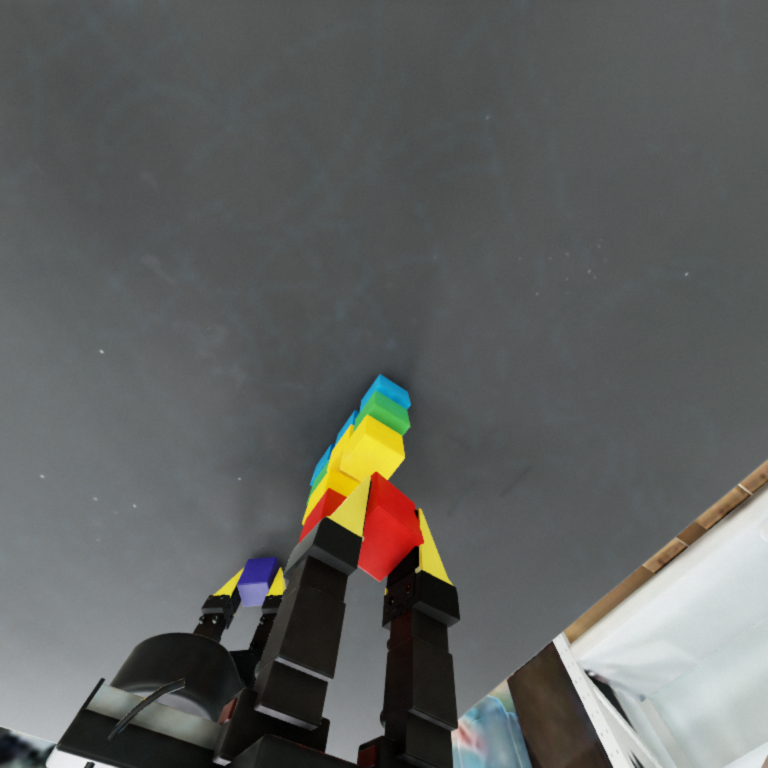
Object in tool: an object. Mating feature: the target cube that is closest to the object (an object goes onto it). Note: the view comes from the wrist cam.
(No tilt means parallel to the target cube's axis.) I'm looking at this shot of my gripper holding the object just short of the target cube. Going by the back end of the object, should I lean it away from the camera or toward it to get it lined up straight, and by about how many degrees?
Away from the camera, 3°
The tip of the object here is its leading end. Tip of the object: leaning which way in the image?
Left
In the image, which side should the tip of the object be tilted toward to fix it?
Right
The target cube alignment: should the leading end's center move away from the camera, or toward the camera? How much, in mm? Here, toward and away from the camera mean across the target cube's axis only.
toward, 7.6 mm
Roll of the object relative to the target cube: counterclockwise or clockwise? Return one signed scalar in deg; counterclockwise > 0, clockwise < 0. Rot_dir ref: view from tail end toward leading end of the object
-11
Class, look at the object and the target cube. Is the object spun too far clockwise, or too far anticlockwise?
clockwise
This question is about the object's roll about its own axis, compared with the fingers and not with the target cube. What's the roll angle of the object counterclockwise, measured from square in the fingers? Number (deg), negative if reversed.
-10
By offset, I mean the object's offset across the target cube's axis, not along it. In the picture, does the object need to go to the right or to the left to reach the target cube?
It needs to go to the left.
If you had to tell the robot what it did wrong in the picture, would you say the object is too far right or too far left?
I'd say it's too far right.
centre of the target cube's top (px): x=372, y=463
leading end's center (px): x=376, y=504
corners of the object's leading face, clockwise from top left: x=336, y=506, x=376, y=469, x=415, y=502, x=376, y=537
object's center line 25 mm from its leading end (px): x=378, y=538
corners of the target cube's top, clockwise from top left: x=365, y=433, x=406, y=457, x=378, y=492, x=338, y=469
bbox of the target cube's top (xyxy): [338, 433, 406, 492]
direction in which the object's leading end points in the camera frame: [-0.07, -0.26, 0.96]
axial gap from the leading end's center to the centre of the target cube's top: 28.2 mm
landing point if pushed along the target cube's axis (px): x=376, y=474
